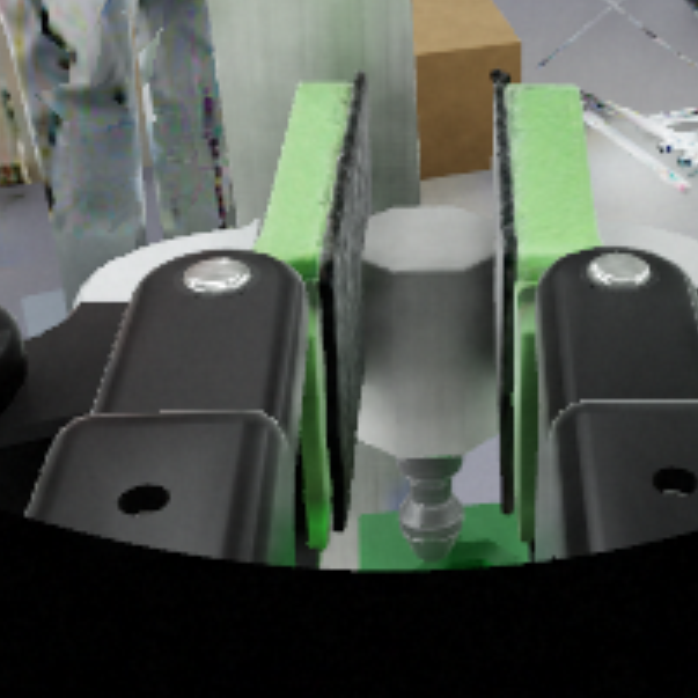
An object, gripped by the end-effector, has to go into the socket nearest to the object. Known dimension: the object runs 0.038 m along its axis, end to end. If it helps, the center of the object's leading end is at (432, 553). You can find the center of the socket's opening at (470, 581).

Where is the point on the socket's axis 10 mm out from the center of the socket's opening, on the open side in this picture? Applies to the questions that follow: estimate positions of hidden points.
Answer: (468, 517)
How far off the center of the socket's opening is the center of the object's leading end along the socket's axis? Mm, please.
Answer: 2.8 mm
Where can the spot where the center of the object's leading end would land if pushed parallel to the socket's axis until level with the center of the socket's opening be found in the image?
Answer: (432, 571)
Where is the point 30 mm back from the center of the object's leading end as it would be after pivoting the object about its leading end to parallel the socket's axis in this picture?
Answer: (421, 338)
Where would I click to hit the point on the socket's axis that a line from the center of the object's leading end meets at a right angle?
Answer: (469, 564)
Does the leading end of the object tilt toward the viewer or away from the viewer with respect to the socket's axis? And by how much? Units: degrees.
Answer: toward, 11°
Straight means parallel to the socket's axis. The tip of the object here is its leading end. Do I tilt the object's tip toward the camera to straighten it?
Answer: No.
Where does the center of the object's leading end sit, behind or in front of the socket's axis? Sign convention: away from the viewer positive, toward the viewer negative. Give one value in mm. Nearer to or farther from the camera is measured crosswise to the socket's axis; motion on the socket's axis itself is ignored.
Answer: 1.9
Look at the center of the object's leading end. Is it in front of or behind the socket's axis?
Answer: behind
